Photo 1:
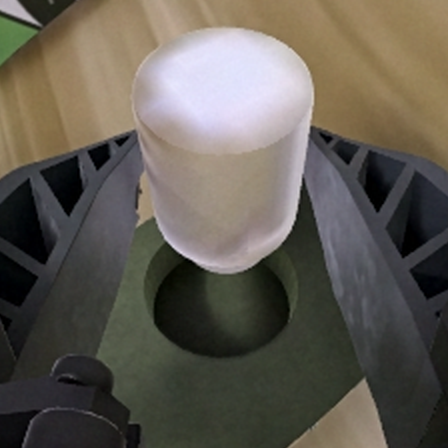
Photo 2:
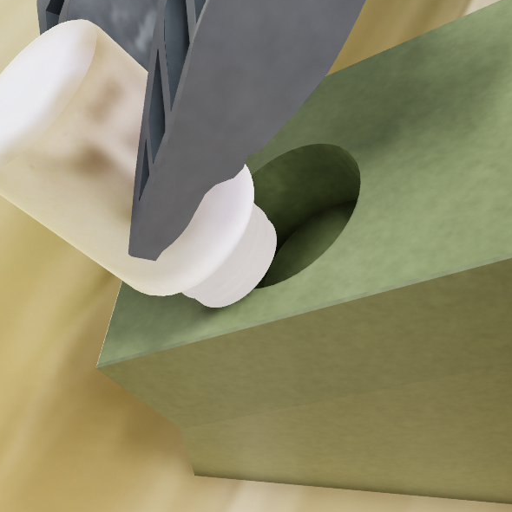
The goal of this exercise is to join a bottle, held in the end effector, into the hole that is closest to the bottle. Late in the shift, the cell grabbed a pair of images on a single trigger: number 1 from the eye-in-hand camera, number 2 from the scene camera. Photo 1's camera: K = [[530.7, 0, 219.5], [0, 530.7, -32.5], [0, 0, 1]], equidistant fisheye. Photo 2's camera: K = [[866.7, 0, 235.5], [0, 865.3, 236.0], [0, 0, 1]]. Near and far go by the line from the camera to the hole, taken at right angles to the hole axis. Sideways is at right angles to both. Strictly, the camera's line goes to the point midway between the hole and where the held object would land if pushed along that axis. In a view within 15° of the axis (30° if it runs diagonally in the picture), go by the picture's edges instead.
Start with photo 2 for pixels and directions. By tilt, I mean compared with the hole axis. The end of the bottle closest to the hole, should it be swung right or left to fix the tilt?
It should be swung left.

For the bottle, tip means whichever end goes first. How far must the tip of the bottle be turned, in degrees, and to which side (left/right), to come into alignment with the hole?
4 degrees, left

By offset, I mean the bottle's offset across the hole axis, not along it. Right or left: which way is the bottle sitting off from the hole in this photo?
left

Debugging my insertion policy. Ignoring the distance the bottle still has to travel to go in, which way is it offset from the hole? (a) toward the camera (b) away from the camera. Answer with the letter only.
a
